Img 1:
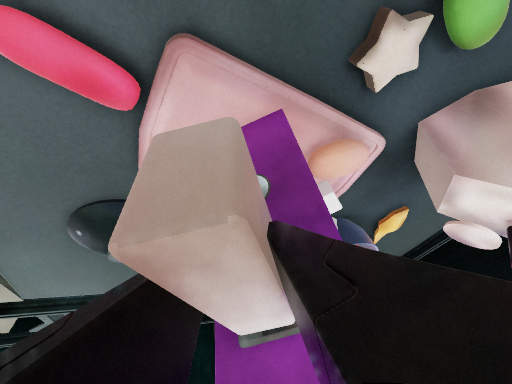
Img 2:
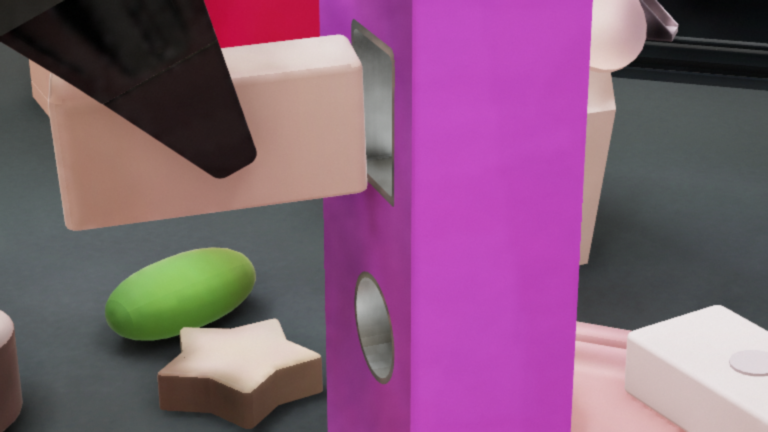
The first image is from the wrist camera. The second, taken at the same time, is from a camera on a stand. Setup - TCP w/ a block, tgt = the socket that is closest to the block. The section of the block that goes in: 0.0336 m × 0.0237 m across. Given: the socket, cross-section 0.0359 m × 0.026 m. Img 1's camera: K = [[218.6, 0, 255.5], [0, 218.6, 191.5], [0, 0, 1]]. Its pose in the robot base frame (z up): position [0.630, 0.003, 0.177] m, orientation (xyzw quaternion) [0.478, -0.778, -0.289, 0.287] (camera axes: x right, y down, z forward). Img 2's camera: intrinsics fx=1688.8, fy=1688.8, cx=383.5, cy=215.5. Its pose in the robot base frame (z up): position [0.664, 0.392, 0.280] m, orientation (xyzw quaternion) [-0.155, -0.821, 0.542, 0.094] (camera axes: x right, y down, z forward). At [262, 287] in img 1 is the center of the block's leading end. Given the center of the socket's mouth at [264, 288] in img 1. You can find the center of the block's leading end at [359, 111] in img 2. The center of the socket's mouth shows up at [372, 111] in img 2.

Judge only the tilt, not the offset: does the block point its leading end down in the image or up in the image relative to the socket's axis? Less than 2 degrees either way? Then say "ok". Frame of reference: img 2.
ok
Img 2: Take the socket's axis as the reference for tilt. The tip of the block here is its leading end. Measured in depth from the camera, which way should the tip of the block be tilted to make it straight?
Away from the camera
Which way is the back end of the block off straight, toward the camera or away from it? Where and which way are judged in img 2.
Away from the camera, by 9°.
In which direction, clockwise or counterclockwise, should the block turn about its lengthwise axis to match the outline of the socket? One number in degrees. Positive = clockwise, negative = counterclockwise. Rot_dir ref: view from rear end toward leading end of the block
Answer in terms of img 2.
-1
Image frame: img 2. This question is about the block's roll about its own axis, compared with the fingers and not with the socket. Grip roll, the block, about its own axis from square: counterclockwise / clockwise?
clockwise
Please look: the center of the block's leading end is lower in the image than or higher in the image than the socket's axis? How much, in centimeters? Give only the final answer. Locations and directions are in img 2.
0.05 cm higher
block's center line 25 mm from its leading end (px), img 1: [246, 262]
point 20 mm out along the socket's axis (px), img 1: [246, 274]
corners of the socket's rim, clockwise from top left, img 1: [235, 259], [282, 243], [303, 327], [242, 341]
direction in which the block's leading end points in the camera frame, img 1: [0.24, 0.66, 0.71]
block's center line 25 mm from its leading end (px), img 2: [255, 124]
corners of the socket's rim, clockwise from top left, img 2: [353, 24], [392, 58], [392, 200], [354, 160]
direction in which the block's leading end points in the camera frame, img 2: [0.98, -0.13, 0.17]
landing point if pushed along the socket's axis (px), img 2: [372, 109]
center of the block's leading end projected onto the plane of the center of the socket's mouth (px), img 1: [264, 289]
